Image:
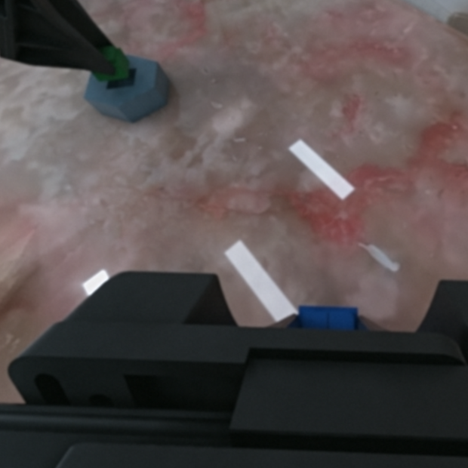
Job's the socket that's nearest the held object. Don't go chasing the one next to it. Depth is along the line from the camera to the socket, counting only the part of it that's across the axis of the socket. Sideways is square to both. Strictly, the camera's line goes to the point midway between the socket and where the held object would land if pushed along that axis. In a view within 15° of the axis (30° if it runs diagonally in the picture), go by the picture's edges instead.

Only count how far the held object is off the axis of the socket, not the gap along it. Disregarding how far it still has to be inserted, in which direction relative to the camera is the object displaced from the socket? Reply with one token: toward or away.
away
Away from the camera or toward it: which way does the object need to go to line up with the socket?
toward
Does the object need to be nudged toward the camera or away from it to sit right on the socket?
Toward it
